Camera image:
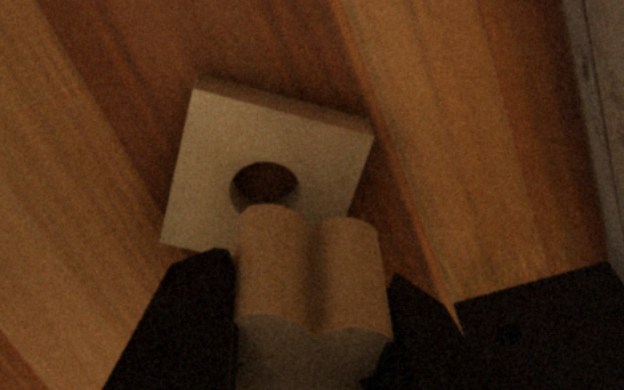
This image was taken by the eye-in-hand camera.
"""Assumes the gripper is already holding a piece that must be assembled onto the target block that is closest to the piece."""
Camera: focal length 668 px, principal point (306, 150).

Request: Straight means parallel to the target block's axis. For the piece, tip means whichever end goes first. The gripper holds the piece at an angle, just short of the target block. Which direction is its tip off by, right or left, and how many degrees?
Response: Right, 2 degrees

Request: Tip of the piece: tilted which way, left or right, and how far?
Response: 2° to the right

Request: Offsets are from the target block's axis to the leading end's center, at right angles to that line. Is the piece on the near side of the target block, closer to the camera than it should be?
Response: Yes

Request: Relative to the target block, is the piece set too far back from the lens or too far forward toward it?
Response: Too far forward toward the lens, 5.7 mm.

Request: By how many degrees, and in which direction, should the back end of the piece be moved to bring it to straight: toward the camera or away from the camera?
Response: 5°, toward the camera

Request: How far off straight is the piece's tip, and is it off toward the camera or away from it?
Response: 5°, toward the camera

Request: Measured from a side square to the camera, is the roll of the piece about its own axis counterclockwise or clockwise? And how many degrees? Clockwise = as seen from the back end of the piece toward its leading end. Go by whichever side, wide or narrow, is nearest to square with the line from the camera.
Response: clockwise, 13°

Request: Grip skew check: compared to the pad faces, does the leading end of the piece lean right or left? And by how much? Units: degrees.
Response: 0°

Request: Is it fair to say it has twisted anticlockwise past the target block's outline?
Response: Yes

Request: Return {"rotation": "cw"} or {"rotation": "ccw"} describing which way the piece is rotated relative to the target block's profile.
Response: {"rotation": "ccw"}

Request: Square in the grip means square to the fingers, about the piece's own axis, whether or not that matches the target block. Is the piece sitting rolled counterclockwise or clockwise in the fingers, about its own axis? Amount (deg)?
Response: clockwise, 1°

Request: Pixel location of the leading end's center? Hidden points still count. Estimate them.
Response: (299, 260)

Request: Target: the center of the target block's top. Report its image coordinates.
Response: (263, 192)

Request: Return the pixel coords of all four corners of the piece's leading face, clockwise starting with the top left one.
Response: (241, 197), (385, 222), (350, 314), (220, 294)

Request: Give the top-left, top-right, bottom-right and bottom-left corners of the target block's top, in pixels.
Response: (192, 88), (378, 133), (323, 280), (156, 247)

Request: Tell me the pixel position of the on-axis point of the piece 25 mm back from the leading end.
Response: (300, 367)

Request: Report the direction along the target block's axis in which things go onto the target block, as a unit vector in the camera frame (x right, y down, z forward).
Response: [-0.04, -0.48, 0.88]

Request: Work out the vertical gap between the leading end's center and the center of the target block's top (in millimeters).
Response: 33.1 mm

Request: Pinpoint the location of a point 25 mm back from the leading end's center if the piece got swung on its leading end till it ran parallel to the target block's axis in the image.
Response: (305, 358)

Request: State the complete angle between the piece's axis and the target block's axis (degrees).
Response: 5°
